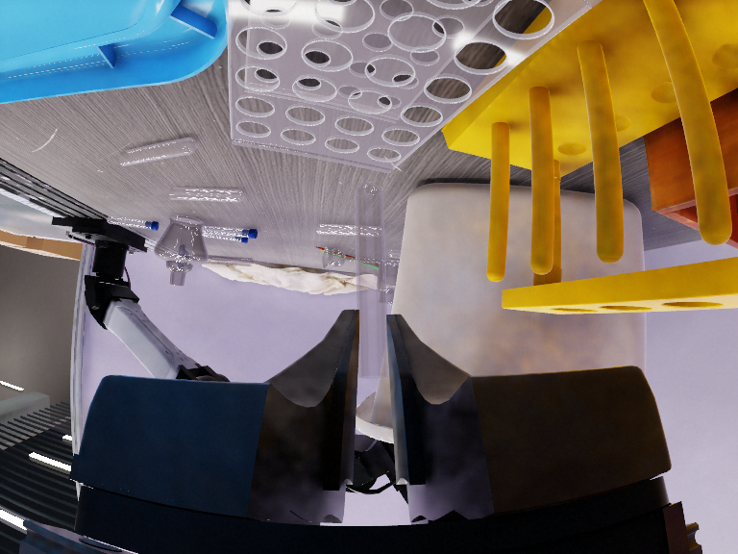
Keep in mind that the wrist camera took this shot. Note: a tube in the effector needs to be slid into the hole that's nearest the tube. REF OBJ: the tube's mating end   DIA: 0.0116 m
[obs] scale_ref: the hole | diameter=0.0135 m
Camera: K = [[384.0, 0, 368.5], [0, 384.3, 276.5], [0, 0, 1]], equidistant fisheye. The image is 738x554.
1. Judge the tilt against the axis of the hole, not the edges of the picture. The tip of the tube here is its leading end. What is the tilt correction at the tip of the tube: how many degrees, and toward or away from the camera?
3° toward the camera
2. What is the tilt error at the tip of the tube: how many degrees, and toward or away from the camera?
3° away from the camera
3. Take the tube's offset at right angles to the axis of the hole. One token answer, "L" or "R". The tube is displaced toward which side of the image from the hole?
L
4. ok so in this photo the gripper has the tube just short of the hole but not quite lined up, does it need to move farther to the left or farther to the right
farther to the right
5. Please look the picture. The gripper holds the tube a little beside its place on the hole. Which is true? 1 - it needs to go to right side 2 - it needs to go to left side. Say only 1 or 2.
1
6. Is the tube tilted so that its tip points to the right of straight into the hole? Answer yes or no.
no
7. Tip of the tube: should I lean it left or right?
Right.
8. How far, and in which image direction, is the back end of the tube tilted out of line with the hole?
7° to the right
